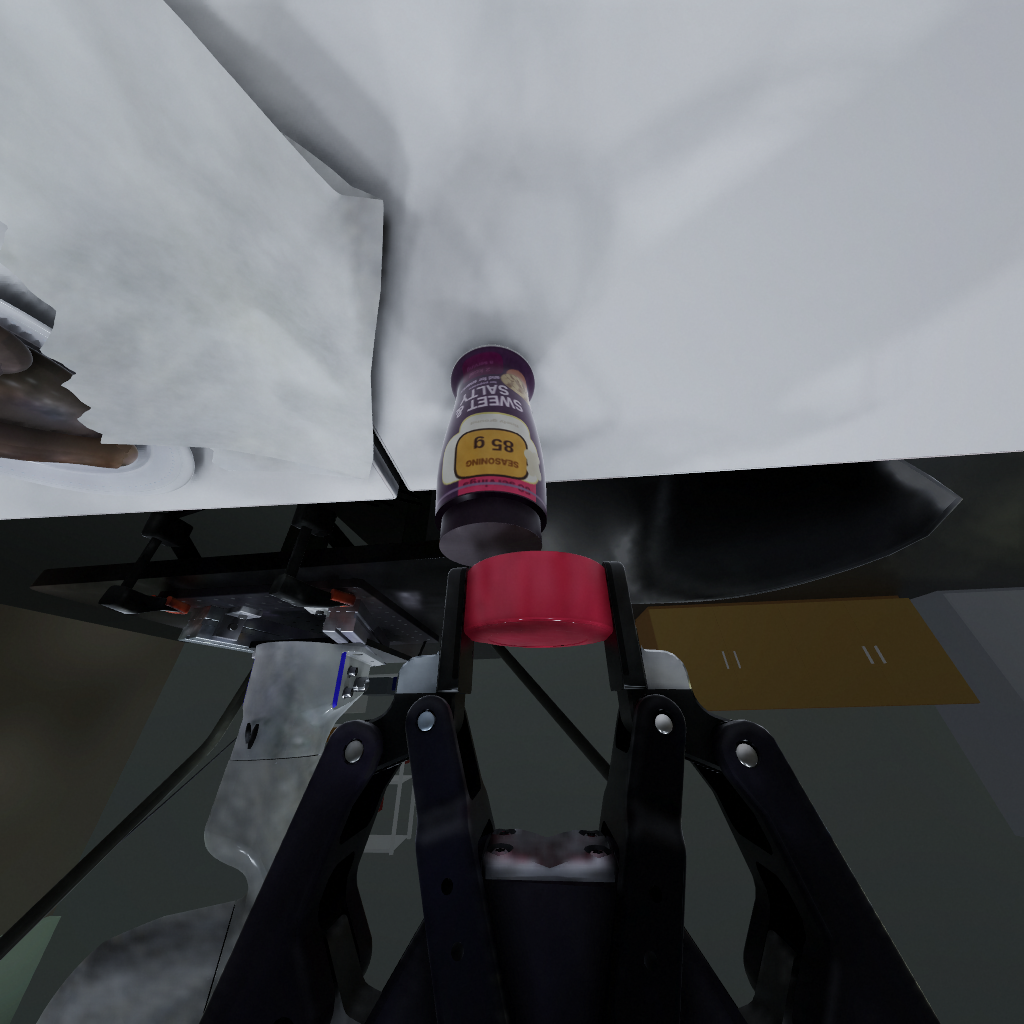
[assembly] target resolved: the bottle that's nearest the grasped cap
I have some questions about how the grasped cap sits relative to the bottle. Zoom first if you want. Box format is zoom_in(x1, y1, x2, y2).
zoom_in(410, 410, 730, 730)
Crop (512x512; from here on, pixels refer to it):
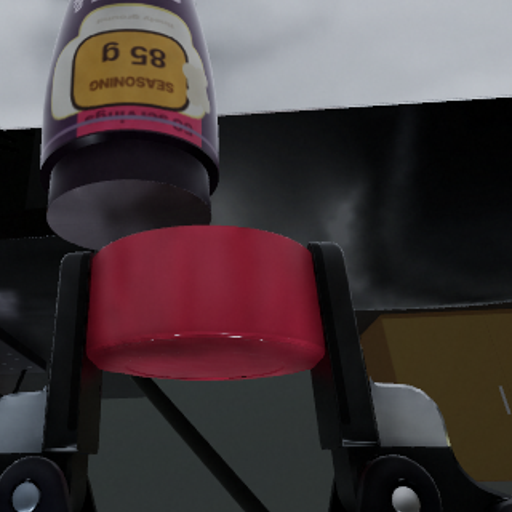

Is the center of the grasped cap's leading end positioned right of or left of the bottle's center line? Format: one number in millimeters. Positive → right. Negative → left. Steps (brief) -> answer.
Leading end at (201, 268), bottle at (129, 221)
Gap along the axis ≈ 16.5 mm
Pushed straight on, it lands at (197, 204)
Its miss has a component of 67.6 px right
Scale that way ≈ 3.99 px/mm
Offset = 67.6 / 3.99 = 16.9 mm
Answer: 16.9

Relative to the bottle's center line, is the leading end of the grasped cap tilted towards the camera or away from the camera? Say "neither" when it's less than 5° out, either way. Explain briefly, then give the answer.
Leading end at (201, 268)
20 mm back along its center line: (204, 362)
If it were straight, that would be at (207, 361)
The difference has a component of 0.7 px away from the camera
At about 1.07 px/mm, that's 0.7 / 1.07 = 0.7 mm
Its back end leans asin(0.7 / 20) = 2° that way, so its leading end points towards the camera
Answer: neither

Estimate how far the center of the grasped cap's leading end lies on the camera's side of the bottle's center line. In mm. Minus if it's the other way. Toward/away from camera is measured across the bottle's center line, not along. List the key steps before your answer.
Leading end at (201, 268), bottle at (129, 221)
Gap along the axis ≈ 16.5 mm
Pushed straight on, it lands at (197, 204)
Its miss has a component of 15.6 px towards the camera
Scale that way ≈ 1.82 px/mm
Offset = 15.6 / 1.82 = 8.6 mm
Answer: 8.6

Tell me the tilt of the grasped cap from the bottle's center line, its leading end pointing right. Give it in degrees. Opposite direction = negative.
2

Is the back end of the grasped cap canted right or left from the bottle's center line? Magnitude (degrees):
2° left

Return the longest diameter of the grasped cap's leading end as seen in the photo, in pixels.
222

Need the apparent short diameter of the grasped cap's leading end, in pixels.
75

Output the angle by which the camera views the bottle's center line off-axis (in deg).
64

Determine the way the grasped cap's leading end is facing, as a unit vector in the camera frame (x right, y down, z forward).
[0.01, -0.86, 0.51]

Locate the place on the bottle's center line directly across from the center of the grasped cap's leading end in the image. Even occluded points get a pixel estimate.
(129, 283)
